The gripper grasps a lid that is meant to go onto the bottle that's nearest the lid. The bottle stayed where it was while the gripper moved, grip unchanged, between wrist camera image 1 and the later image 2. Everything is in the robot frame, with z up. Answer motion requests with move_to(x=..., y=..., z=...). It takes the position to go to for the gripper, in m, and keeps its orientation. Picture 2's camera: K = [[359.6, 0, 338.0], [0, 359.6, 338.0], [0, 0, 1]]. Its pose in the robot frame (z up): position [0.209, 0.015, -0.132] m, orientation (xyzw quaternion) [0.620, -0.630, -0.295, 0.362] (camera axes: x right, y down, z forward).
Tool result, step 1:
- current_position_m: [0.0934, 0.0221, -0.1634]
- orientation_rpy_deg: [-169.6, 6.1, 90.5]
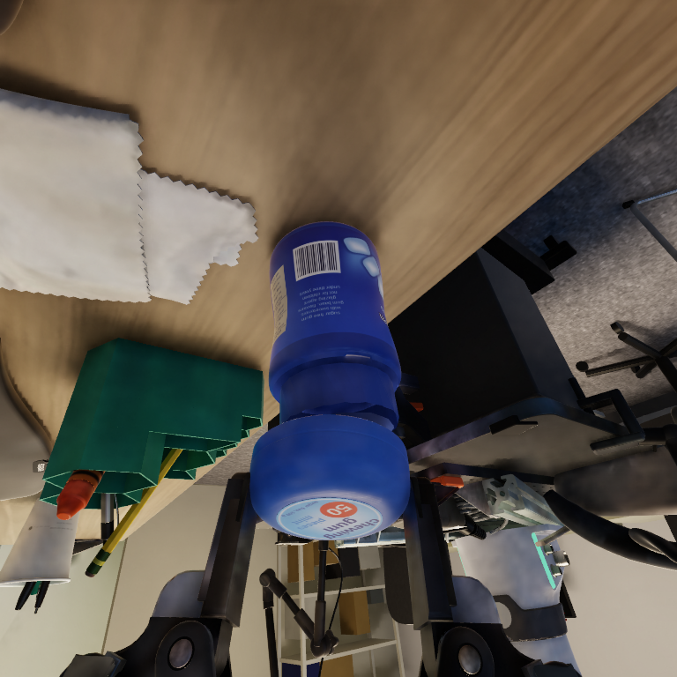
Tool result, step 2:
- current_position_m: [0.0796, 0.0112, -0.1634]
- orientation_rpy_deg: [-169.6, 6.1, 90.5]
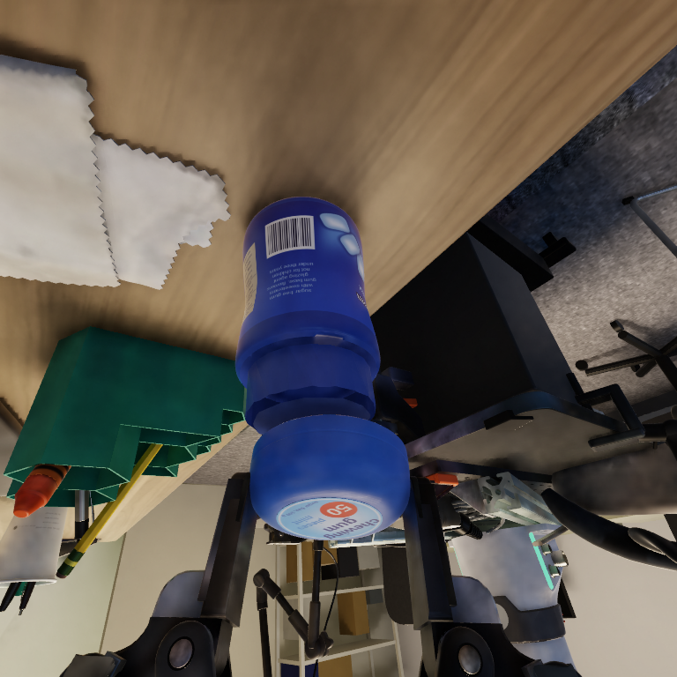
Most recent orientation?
[-169.6, 6.1, 90.5]

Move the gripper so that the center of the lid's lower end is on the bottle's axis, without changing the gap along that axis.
move_to(x=0.0825, y=0.0168, z=-0.1634)
